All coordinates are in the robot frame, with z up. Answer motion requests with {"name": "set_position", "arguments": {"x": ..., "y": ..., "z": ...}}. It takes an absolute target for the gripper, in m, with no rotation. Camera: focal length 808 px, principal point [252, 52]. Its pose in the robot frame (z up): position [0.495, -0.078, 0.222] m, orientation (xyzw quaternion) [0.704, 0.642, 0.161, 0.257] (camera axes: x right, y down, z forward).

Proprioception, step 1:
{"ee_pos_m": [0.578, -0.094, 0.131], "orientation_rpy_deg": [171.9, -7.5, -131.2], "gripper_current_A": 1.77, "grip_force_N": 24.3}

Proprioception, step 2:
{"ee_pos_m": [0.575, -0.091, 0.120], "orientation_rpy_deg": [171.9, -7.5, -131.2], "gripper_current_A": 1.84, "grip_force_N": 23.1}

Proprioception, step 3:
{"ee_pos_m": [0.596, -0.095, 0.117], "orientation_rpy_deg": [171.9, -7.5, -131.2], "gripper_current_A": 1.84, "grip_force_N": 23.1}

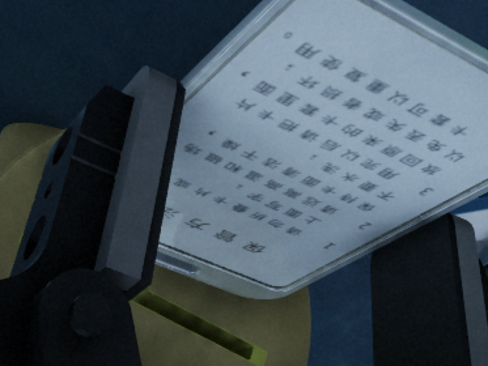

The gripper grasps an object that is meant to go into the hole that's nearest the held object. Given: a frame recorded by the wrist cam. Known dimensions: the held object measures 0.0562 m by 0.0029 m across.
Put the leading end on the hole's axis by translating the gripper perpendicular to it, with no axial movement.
{"name": "set_position", "arguments": {"x": 0.600, "y": -0.094, "z": 0.123}}
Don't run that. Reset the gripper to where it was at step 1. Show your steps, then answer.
Now at [0.596, -0.095, 0.117]
Move by [-0.018, 0.001, 0.014]
x: 0.596 - 0.018 = 0.578
y: -0.095 + 0.001 = -0.094
z: 0.117 + 0.014 = 0.131
Answer: {"name": "set_position", "arguments": {"x": 0.578, "y": -0.094, "z": 0.131}}
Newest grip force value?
23.1 N
